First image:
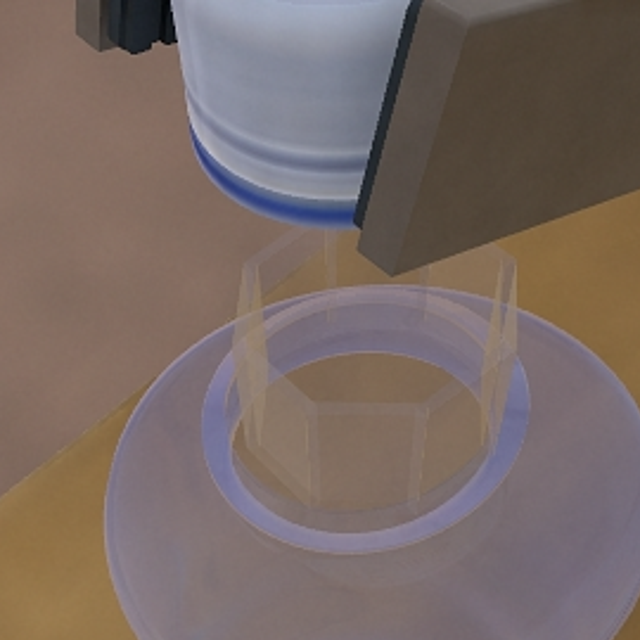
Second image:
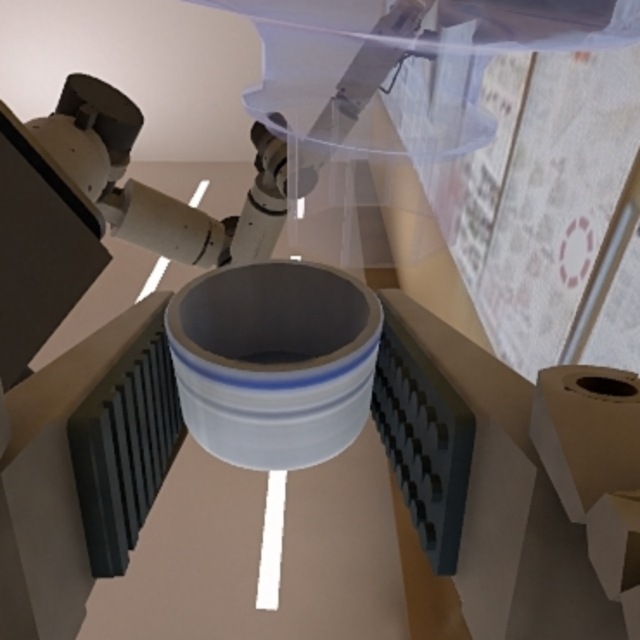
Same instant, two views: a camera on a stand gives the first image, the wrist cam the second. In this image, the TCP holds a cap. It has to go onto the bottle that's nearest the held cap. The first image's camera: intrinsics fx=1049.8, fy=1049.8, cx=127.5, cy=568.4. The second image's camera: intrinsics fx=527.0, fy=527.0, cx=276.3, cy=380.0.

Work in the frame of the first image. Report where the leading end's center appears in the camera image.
x=359, y=105

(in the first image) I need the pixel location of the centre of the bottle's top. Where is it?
x=374, y=304

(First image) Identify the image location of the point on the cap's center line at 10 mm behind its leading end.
x=358, y=13

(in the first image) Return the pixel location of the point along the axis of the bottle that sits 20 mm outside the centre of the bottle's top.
x=379, y=134

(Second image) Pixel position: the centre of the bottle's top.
x=368, y=232

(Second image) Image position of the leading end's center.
x=273, y=306

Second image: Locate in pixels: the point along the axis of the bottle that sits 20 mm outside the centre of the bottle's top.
x=358, y=333

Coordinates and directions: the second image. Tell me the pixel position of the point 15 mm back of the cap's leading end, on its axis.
x=275, y=381

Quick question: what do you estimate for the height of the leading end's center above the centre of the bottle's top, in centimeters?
0.69

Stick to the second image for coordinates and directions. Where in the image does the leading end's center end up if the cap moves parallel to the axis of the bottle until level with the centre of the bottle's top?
x=272, y=265

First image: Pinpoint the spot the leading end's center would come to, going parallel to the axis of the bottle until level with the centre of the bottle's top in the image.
x=358, y=160

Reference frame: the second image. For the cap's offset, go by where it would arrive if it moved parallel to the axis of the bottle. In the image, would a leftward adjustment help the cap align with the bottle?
No

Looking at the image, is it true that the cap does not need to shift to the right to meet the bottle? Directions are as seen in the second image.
No

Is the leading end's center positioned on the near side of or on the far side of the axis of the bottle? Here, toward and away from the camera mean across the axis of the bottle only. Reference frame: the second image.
near side

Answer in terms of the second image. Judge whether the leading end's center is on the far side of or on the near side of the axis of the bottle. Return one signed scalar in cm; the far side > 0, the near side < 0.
-1.32

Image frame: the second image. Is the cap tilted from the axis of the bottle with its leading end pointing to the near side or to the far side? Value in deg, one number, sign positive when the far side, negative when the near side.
-1
